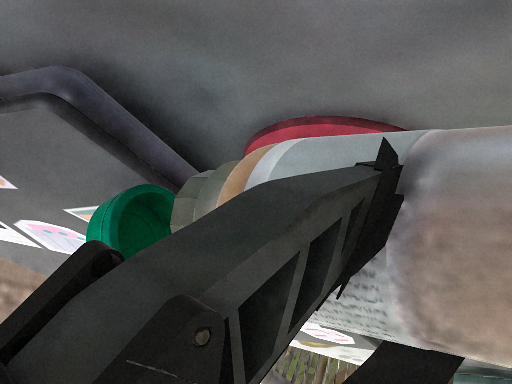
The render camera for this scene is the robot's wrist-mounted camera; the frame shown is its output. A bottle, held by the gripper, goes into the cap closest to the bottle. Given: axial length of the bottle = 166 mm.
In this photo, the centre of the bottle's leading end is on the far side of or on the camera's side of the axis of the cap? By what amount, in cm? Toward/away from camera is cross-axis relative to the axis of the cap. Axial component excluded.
Far side, 0.59 cm
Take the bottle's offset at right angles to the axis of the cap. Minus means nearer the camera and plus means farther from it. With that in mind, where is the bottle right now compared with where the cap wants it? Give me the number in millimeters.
+5.9 mm
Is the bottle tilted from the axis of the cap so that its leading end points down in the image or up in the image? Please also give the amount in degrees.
Up, 14 deg
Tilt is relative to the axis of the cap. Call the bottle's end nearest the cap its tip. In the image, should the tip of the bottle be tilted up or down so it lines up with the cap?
down
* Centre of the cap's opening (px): x=157, y=236
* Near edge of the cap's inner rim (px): x=119, y=248
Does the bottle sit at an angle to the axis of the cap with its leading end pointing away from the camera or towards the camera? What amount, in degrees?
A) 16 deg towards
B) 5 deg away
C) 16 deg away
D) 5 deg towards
B
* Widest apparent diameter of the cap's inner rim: 92 px
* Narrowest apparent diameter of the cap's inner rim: 73 px
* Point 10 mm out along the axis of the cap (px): x=174, y=231
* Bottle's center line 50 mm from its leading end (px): x=326, y=229
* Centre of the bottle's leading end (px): x=209, y=220
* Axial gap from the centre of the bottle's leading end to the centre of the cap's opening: 2.30 cm
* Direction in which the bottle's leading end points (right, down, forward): [-0.73, -0.02, 0.68]
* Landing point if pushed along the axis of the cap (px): x=168, y=232
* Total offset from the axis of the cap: 0.59 cm
